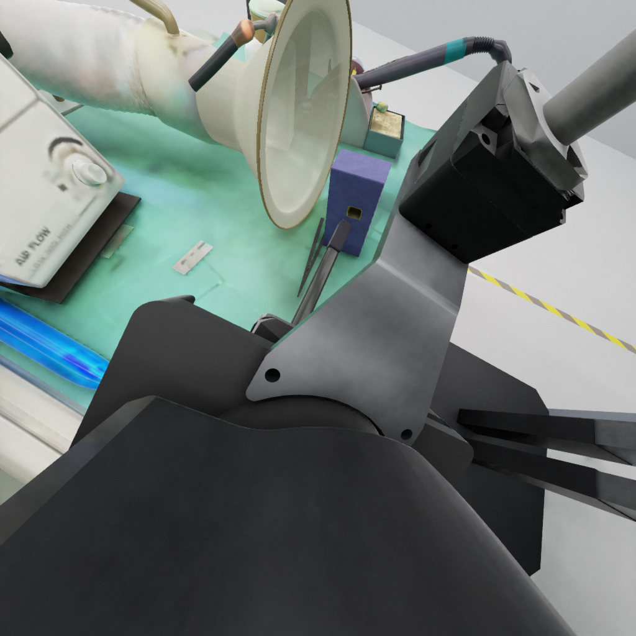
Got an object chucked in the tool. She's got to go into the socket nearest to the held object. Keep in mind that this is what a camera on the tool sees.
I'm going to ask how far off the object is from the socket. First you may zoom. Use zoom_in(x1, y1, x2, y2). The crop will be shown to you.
zoom_in(280, 170, 380, 270)
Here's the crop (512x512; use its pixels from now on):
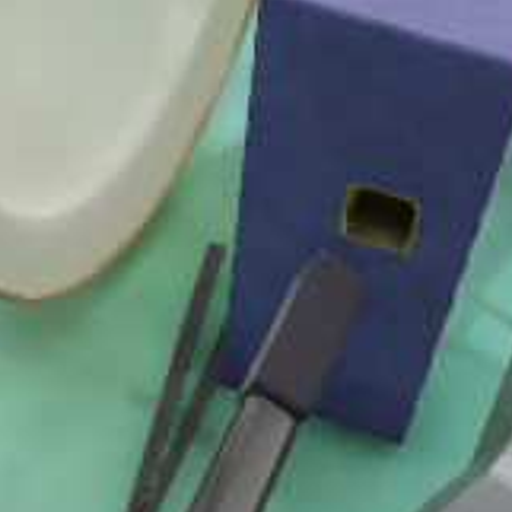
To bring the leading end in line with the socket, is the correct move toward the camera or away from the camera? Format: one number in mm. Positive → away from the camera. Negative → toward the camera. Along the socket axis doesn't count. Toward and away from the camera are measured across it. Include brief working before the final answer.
Leading end at (334, 277), socket at (379, 218)
Gap along the axis ≈ 24.3 mm
Pushed straight in, it lands at (370, 196)
Its miss has a component of 16.0 px toward the camera
Scale that way ≈ 4.17 px/mm
Offset = 16.0 / 4.17 = 3.8 mm
Answer: 3.8
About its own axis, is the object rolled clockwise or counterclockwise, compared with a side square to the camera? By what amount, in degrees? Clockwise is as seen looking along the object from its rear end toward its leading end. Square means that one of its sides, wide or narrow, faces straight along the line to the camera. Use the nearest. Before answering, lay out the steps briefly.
Across its leading end, its midline runs from (311, 259) to (357, 294)
Square to the camera, that would run from (308, 263) to (360, 290)
So it's rolled about 13° clockwise
Answer: clockwise, 13°
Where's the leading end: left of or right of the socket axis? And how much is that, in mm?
left, 3.5 mm
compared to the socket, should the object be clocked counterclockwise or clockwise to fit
counterclockwise
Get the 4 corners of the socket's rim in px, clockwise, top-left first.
(351, 183), (418, 204), (405, 252), (341, 232)
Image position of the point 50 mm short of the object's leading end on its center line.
(248, 462)
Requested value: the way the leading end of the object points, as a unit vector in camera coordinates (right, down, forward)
[0.37, -0.85, 0.38]
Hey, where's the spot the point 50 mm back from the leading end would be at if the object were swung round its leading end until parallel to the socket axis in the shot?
(251, 465)
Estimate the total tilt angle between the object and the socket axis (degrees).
1°
